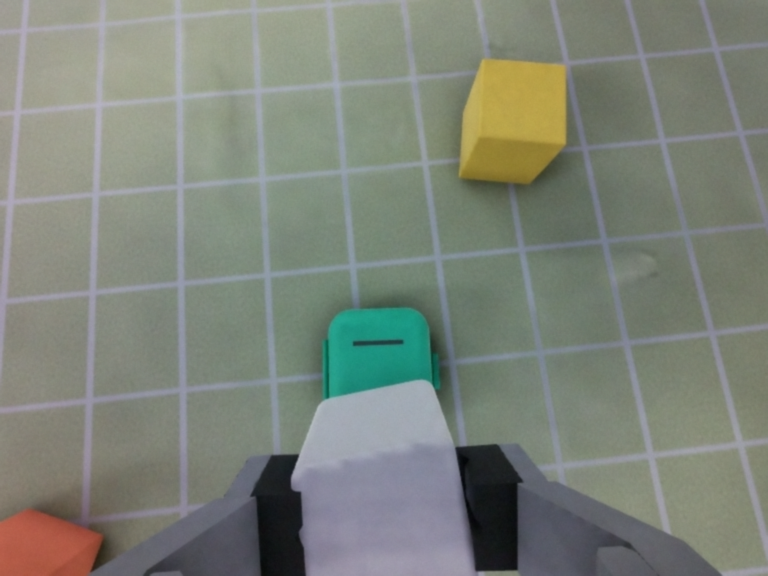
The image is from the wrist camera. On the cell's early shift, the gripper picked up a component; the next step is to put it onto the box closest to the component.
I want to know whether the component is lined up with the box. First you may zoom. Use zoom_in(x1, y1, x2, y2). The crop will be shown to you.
zoom_in(220, 206, 590, 576)
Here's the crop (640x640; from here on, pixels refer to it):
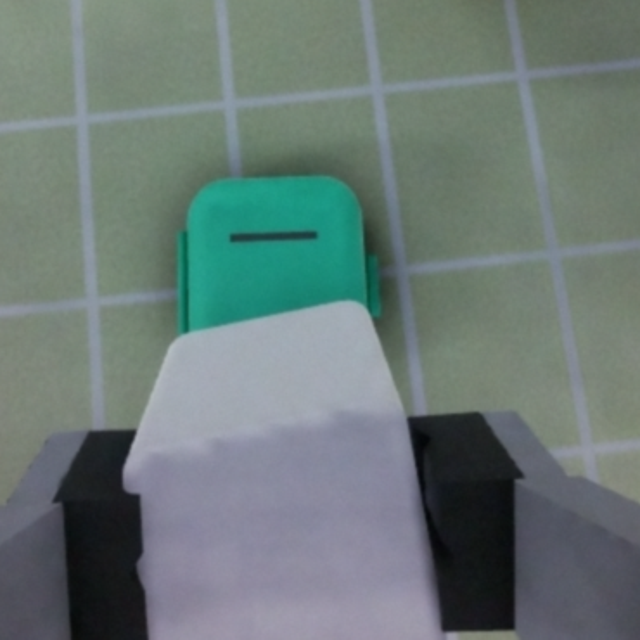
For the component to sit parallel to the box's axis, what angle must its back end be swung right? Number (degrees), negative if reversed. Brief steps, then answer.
Leading end at x=282, y=412
30 mm back along its center line: x=292, y=539
If it were straight, that would be at x=283, y=485
The difference has a component of 9.2 px right
At about 8.9 px/mm, that's 9.2 / 8.9 = 1.0 mm
Its back end leans asin(1.0 / 30) = 2° that way, so its leading end points left
So: -2
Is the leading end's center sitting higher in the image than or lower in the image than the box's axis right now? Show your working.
Leading end at x=282, y=412, box at x=276, y=294
Gap along the axis ≈ 32.3 mm
Pushed straight on, it lands at x=282, y=371
Its miss has a component of 76.7 px down in the image
Scale that way ≈ 4.8 px/mm
Offset = 76.7 / 4.8 = 16.0 mm
So: Lower
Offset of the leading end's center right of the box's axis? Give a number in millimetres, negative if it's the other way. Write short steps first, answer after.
Leading end at x=282, y=412, box at x=276, y=294
Gap along the axis ≈ 32.3 mm
Pushed straight on, it lands at x=282, y=371
Its miss has a component of 6.4 px right
Scale that way ≈ 4.62 px/mm
Offset = 6.4 / 4.62 = 1.4 mm
So: 1.4
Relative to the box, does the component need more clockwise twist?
Yes.
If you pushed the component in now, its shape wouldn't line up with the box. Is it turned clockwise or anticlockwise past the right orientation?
It's turned anticlockwise past it.
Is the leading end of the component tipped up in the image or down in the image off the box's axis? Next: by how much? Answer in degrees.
Up, 11°
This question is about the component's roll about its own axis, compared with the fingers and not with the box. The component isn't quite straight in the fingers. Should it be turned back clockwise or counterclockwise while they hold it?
It should be turned back clockwise, 9 degrees.
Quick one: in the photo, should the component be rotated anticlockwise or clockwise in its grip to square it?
It should be rotated clockwise in its grip.
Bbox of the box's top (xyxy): [193, 185, 363, 410]
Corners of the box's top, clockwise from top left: x=193, y=191, x=350, y=185, x=363, y=402, x=196, y=410
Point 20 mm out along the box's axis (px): x=275, y=303
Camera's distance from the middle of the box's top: 13.6 cm
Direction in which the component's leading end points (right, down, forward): [-0.04, -0.03, 1.00]
